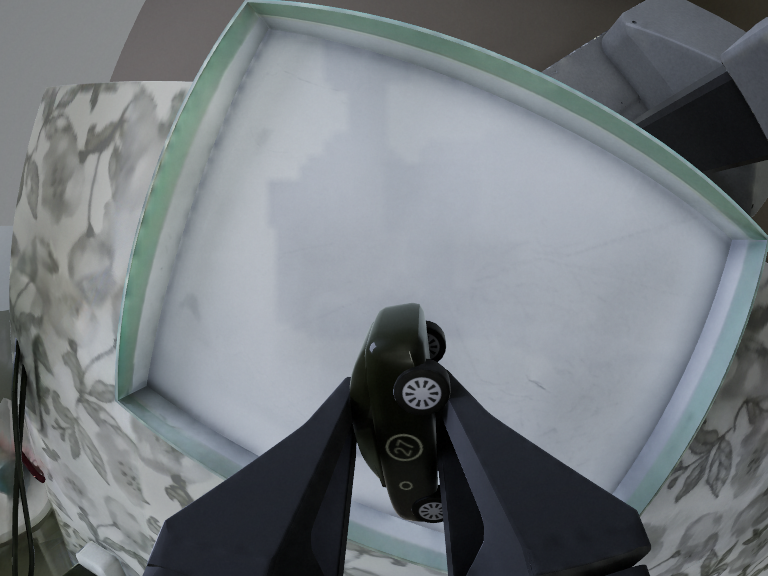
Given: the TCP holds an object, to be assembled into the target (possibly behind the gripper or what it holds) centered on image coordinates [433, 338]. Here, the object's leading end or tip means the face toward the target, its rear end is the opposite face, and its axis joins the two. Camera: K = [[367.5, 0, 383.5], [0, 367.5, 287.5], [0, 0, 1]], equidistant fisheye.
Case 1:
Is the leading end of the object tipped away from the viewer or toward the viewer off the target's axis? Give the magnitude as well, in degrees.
toward, 11°

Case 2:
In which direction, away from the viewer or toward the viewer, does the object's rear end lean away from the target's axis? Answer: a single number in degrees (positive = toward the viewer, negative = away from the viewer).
-11

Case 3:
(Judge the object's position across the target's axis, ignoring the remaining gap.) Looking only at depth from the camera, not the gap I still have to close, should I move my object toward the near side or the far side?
Toward the near side.

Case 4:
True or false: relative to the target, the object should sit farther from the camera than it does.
False
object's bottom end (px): (420, 397)
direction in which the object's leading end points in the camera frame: [0.11, -0.29, 0.95]
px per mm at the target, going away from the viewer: 2.5
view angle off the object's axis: 34°

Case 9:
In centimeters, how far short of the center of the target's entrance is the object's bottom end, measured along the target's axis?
Can't tell exactly when looking along the axis: probably 1.5 to 3.1 cm. A look from the side would settle it.
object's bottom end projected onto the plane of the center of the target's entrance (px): (422, 374)
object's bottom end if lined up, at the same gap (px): (434, 356)
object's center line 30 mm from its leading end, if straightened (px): (418, 441)
